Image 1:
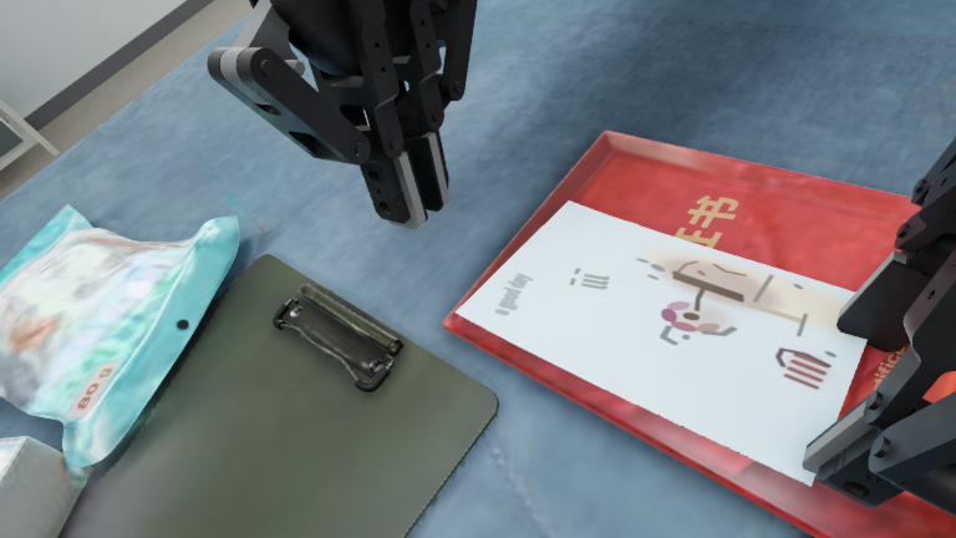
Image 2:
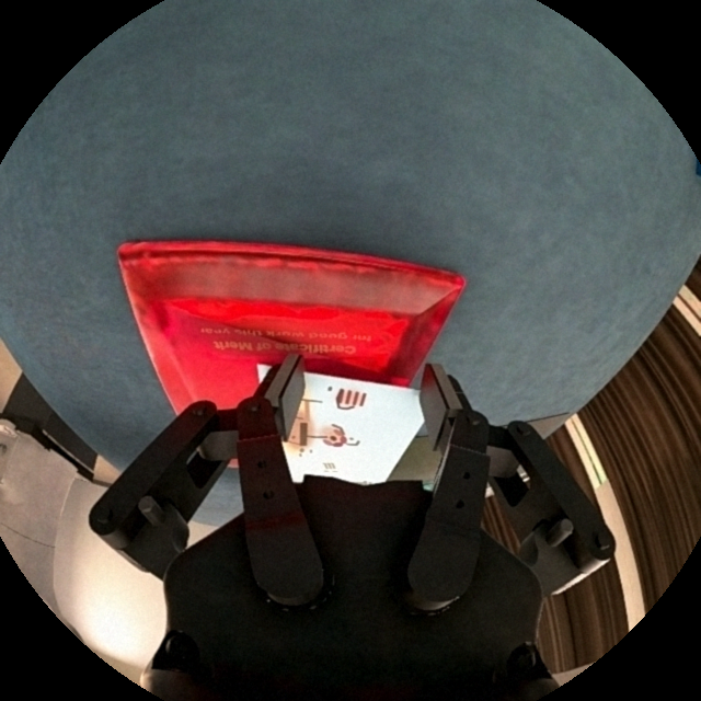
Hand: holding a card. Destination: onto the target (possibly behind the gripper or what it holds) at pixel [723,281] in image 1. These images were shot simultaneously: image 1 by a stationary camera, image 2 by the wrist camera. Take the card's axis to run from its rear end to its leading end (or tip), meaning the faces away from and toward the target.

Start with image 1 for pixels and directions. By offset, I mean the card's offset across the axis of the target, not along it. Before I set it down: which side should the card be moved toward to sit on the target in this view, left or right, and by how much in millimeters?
Right, 10.4 millimeters

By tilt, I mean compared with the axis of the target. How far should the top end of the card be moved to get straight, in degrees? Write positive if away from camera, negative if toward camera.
-10°

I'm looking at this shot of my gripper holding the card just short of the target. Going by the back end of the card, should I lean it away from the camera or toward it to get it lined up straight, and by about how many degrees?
Toward the camera, 10°

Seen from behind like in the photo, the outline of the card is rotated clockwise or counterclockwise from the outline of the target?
counterclockwise

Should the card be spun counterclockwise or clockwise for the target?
Clockwise

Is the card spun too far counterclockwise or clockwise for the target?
Counterclockwise

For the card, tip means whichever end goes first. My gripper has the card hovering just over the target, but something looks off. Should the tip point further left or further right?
Further right.

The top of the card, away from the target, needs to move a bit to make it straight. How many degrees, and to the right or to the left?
8° to the left

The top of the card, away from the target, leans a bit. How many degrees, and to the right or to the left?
8° to the right

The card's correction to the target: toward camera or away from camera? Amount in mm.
Away from camera, 33.0 mm.

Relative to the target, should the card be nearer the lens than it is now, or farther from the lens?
Farther
